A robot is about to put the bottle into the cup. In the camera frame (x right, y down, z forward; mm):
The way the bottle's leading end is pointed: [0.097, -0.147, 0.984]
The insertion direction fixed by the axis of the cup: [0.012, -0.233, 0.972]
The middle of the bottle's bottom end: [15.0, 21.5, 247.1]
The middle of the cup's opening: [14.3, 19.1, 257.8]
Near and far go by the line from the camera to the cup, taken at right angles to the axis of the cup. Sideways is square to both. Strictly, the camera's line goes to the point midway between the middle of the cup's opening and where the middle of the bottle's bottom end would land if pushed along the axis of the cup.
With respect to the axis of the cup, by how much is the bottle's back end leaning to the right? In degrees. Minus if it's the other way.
-4

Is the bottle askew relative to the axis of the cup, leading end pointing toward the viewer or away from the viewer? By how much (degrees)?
6° away

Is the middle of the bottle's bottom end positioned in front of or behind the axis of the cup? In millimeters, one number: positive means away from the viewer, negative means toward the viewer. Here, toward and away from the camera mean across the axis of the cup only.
-0.1

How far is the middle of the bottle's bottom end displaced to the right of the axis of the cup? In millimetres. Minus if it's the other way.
0.8
